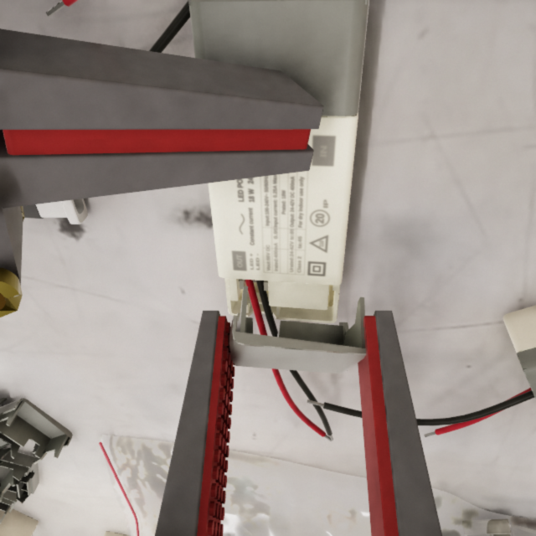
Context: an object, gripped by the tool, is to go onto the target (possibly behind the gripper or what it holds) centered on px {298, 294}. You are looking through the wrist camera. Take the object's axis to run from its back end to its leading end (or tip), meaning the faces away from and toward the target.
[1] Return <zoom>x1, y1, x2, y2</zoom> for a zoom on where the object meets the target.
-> <zoom>210, 200, 400, 390</zoom>
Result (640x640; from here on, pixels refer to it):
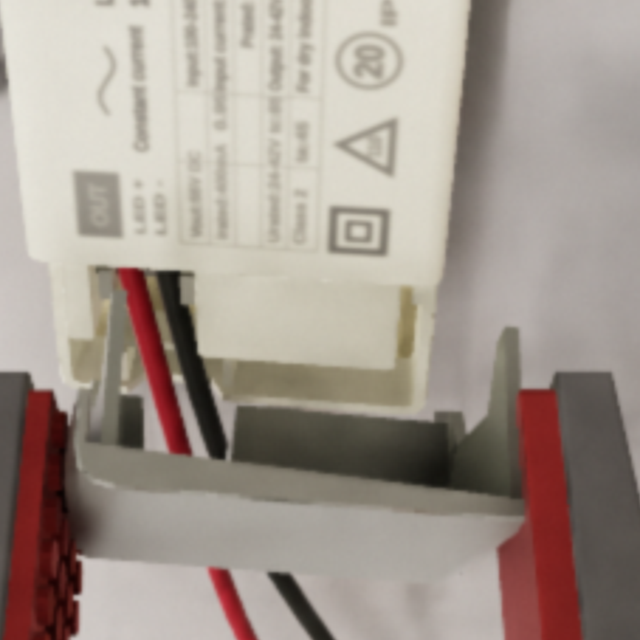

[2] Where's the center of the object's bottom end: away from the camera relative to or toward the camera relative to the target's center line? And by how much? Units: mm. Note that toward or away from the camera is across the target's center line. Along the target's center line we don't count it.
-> toward, 3.4 mm

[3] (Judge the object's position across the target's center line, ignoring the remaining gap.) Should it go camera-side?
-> No.

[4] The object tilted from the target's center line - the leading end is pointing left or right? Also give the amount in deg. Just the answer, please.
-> left, 5.6 deg

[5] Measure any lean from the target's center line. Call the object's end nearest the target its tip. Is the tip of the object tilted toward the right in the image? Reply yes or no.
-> no

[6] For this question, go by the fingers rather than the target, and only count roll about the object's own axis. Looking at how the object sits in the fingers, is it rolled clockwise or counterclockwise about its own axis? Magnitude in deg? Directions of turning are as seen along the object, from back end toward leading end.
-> clockwise, 11.7 deg

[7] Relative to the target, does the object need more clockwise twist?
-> No.

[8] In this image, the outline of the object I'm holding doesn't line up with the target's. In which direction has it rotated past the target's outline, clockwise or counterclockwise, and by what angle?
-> Clockwise, 12.0°.

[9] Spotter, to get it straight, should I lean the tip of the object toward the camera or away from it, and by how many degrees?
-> Away from the camera, 26.7°

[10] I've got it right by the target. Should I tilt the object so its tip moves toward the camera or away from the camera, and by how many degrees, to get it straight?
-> Tip away from the camera, 26.7°

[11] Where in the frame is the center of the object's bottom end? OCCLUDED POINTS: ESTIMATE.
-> (293, 352)

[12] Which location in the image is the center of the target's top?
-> (296, 317)

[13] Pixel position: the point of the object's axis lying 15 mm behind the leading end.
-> (290, 512)

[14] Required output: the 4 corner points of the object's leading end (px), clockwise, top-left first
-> (112, 288), (519, 327), (446, 406), (90, 375)

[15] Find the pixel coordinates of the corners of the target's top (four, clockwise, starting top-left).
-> (192, 259), (404, 273), (396, 373), (195, 359)

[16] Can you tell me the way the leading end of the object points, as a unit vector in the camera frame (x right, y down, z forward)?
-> [0.04, -0.90, 0.43]

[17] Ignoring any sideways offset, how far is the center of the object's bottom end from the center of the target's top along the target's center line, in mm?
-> 8.8 mm

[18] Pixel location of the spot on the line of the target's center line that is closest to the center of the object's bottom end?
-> (288, 379)

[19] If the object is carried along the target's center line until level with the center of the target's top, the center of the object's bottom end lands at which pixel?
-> (300, 291)
